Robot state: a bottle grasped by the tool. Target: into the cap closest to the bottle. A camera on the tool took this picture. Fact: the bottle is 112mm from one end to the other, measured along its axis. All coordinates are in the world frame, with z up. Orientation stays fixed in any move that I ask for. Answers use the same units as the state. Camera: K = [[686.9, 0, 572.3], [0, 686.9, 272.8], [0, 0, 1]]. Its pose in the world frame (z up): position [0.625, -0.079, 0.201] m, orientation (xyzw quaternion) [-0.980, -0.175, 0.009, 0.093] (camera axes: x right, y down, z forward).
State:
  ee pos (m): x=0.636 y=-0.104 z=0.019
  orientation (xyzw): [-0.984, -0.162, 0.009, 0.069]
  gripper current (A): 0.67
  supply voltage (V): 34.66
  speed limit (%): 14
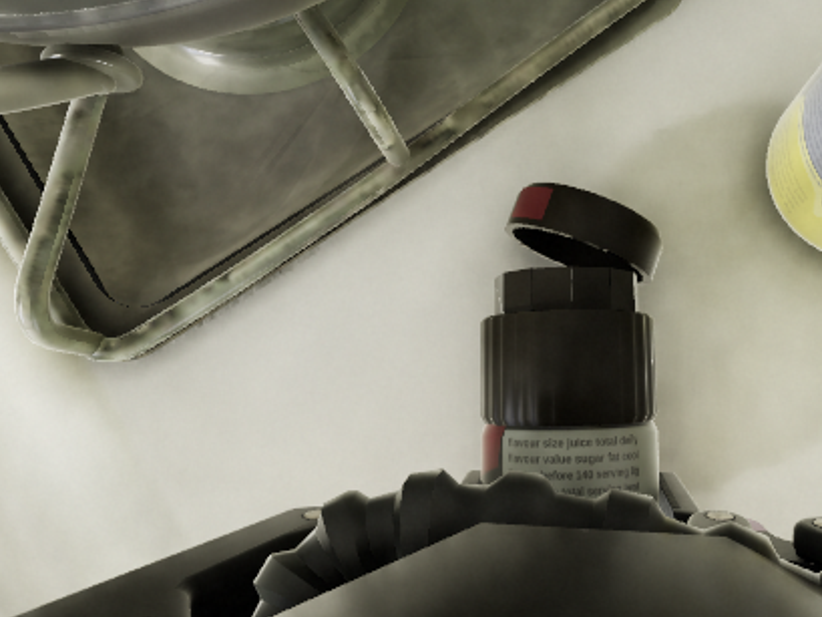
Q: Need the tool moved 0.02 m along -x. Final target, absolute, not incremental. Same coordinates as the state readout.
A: x=0.616 y=-0.104 z=0.019
